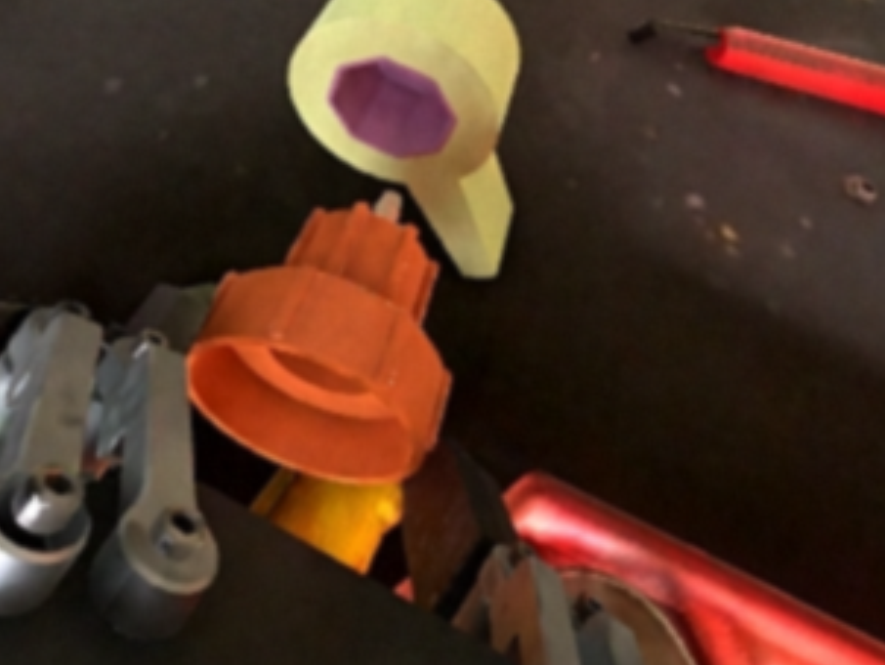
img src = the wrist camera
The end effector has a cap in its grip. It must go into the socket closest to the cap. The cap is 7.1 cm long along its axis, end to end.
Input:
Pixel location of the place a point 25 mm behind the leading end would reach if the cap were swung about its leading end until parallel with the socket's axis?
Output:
[364, 264]
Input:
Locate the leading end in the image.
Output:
[392, 198]
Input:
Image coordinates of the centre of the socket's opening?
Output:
[390, 110]
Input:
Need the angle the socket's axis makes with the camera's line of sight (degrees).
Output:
47.5
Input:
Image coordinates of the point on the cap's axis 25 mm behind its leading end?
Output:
[365, 260]
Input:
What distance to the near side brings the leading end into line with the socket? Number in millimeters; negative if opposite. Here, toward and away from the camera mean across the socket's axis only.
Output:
4.5
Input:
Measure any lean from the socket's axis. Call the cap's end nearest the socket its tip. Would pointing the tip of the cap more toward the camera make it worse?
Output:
No
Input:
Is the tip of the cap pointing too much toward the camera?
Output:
No
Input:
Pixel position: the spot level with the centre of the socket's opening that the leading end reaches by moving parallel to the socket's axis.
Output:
[419, 133]
